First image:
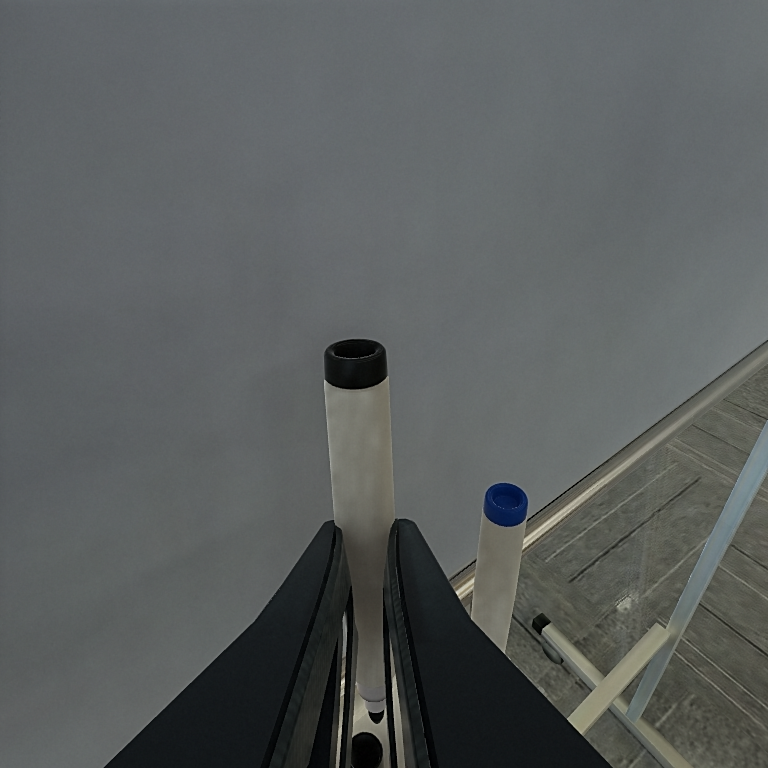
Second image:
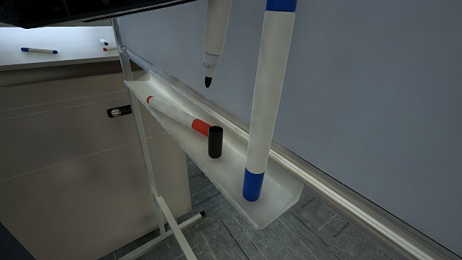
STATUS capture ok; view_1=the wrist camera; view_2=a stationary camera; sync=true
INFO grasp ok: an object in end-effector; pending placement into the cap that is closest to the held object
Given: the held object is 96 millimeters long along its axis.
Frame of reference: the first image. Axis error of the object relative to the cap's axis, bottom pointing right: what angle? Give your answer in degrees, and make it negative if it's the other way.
-1

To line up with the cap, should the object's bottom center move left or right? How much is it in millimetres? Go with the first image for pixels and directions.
Left, 4.1 mm

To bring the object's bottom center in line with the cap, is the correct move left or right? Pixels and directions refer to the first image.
Left

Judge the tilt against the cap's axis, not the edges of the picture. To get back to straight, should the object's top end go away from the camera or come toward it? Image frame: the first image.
Toward

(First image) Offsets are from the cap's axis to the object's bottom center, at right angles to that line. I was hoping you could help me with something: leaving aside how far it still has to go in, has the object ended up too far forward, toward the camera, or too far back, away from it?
forward

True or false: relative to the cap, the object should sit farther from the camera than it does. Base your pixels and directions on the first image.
True
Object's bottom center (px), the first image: [376, 721]
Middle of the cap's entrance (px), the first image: [364, 752]
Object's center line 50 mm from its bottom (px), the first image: [367, 565]
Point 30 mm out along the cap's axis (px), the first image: [358, 703]
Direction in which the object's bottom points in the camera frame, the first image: [0.03, 0.90, 0.44]
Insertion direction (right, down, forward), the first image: [0.03, 0.81, 0.58]
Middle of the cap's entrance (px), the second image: [215, 129]
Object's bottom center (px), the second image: [207, 87]
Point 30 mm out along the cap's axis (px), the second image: [215, 87]
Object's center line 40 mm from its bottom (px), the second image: [218, 9]
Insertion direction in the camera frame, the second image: [-0.04, 0.85, 0.52]
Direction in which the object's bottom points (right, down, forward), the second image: [-0.20, 0.84, 0.51]
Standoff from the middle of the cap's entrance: 31.6 mm
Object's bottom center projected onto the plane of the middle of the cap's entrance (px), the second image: [208, 132]
